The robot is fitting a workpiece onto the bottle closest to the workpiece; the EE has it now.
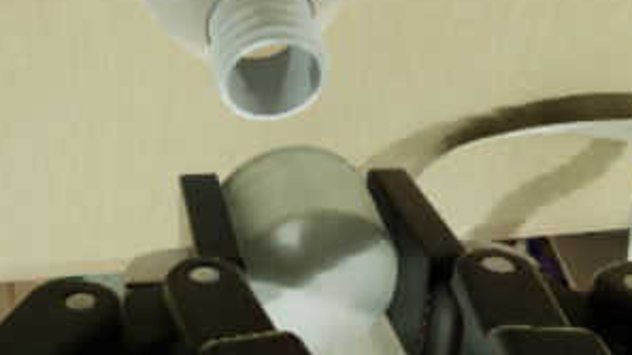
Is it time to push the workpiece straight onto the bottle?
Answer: No. Tilt the workpiece's back end 4 deg to the left and 17 deg away from the viewer, pivoting on its leading end. Move the workpiece 3 mm to the right. Then slide it straight on.

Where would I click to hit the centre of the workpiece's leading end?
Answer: (289, 215)

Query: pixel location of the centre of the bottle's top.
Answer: (273, 81)

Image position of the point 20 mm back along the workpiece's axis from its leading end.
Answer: (310, 274)

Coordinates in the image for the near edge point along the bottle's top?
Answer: (264, 39)

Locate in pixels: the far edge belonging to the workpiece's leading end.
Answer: (305, 277)

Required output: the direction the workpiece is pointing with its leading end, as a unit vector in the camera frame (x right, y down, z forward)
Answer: [-0.05, -0.52, 0.85]

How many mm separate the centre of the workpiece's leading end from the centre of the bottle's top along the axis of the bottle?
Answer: 39 mm

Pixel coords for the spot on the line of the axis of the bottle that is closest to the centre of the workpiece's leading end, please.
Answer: (304, 212)

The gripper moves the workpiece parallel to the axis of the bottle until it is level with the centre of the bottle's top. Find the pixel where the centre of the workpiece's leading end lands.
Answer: (260, 84)

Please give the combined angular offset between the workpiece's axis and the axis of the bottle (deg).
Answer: 18 deg

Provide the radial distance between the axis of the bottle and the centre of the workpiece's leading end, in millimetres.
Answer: 3 mm
